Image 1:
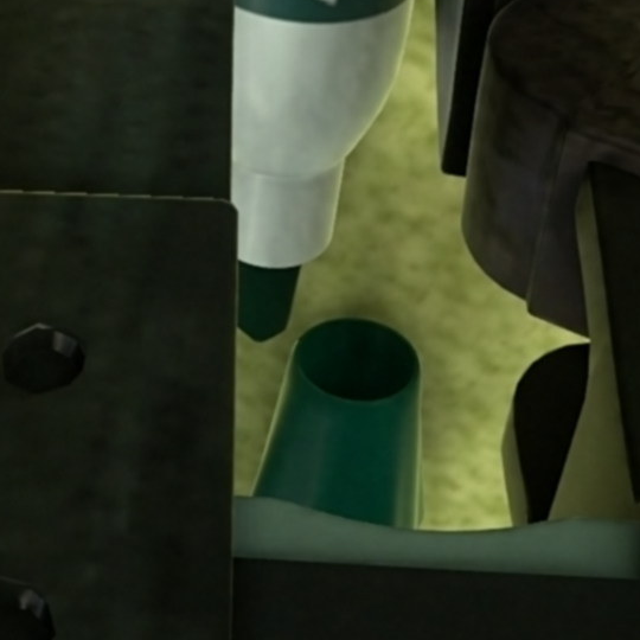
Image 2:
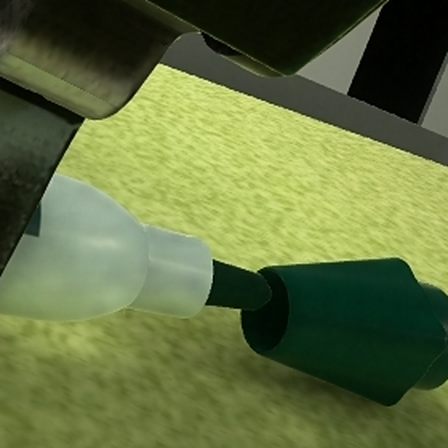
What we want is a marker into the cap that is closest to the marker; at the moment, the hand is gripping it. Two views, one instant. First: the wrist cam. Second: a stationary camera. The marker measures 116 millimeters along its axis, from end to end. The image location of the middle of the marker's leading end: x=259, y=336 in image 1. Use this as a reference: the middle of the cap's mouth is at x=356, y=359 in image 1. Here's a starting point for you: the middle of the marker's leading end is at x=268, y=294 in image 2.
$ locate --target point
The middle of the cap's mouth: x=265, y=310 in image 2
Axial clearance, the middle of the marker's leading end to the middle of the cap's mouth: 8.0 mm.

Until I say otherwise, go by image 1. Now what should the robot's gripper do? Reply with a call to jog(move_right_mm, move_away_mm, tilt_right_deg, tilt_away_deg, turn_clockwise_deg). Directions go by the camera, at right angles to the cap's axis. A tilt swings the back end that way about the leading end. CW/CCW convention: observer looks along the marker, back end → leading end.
jog(9.0, 7.9, 0, 3, 0)
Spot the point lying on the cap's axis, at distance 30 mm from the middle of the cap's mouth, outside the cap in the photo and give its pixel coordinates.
x=398, y=86
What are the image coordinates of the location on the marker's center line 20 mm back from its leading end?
x=281, y=149
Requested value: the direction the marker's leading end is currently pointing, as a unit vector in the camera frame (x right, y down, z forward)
[-0.14, 0.87, 0.47]
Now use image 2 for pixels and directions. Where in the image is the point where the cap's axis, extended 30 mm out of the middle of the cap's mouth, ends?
x=73, y=279
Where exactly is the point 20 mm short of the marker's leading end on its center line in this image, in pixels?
x=134, y=265
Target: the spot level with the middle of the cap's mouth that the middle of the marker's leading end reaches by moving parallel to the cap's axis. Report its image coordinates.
x=319, y=303
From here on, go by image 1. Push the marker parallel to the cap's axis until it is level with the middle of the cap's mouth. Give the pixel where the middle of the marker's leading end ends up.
x=251, y=406
